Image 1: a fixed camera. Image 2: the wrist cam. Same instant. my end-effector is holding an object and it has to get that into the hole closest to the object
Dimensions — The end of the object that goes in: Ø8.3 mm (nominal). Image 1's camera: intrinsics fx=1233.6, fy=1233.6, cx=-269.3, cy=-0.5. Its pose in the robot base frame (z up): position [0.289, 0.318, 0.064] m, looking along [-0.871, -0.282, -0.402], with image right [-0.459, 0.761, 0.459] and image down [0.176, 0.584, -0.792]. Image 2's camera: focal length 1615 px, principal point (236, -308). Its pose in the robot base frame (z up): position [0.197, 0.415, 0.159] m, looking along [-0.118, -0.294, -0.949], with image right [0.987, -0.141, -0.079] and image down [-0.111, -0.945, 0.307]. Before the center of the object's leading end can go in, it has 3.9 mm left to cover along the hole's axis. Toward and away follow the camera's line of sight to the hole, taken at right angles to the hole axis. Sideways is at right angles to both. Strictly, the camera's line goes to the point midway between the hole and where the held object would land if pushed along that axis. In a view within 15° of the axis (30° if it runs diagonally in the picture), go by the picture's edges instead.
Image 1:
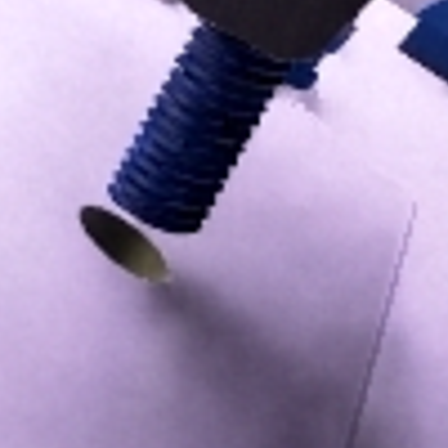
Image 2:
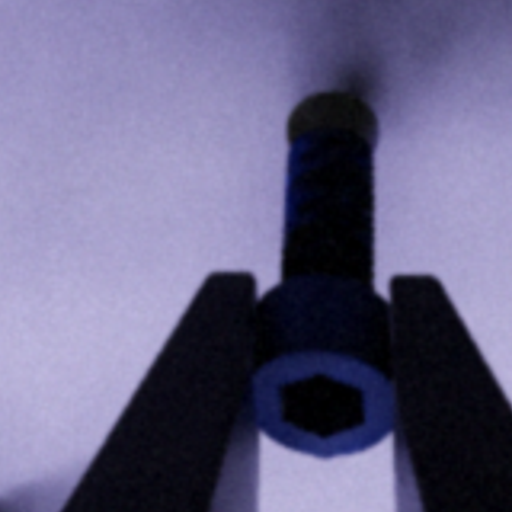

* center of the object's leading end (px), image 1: (152, 209)
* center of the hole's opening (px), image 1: (125, 242)
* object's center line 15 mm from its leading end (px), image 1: (234, 59)
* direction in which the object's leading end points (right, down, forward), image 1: [-0.34, 0.88, 0.33]
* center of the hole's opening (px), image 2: (333, 132)
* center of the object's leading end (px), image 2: (330, 155)
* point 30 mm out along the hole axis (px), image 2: (324, 341)
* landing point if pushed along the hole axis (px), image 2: (331, 132)
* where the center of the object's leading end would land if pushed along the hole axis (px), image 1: (125, 241)

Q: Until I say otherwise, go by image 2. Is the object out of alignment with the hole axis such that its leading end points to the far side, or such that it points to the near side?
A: near side

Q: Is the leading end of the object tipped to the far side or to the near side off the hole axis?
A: near side

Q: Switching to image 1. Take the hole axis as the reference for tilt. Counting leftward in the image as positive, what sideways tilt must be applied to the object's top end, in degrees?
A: -9°

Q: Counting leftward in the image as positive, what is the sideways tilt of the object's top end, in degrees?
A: 9°

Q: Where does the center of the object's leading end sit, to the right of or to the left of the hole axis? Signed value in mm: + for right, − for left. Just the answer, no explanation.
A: 0.0
